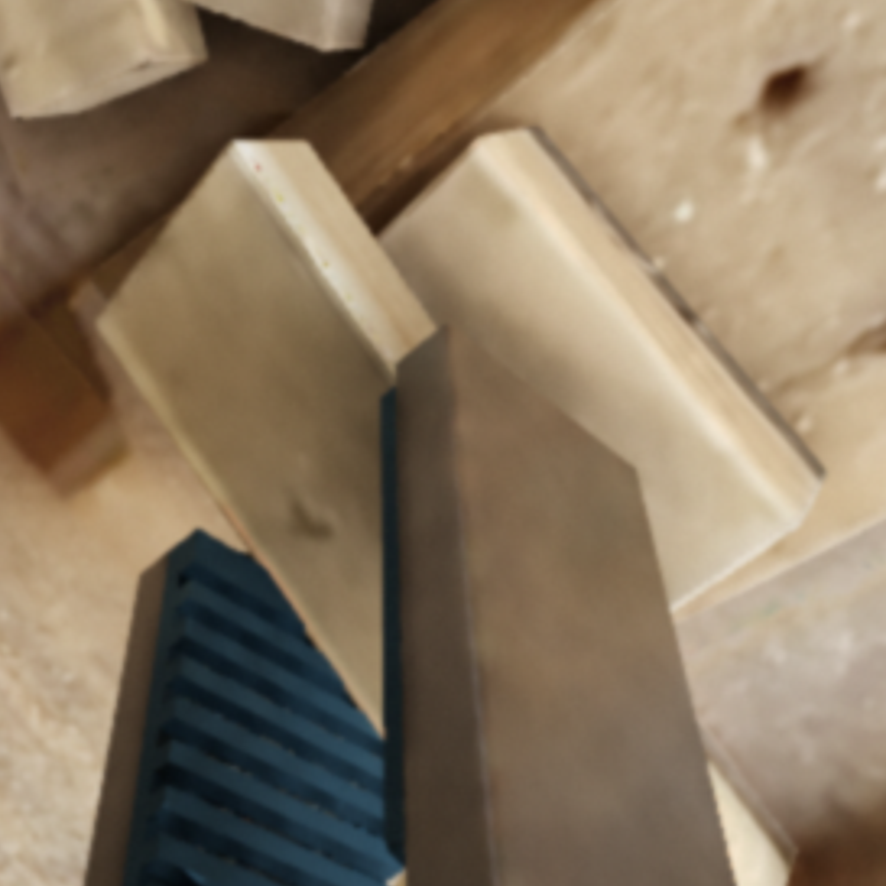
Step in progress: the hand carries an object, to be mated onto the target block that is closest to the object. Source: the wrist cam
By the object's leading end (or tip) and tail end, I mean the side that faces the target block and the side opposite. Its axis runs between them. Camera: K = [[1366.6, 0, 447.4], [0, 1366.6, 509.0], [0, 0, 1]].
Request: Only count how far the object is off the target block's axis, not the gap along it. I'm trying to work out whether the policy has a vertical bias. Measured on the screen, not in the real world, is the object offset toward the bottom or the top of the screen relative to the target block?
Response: Bottom

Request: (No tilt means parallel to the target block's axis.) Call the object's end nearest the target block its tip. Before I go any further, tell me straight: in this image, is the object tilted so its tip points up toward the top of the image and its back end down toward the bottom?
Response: No

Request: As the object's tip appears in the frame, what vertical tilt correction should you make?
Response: Tip tilted up

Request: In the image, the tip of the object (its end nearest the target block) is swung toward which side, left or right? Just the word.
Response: right

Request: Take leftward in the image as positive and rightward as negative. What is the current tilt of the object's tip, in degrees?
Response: -2°

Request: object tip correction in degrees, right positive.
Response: -2

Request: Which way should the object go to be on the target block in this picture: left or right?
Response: right

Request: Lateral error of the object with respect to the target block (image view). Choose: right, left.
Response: Left

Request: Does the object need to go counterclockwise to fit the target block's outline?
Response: Yes

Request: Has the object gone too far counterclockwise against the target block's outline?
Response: No

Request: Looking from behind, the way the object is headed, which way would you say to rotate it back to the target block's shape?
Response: Counterclockwise.
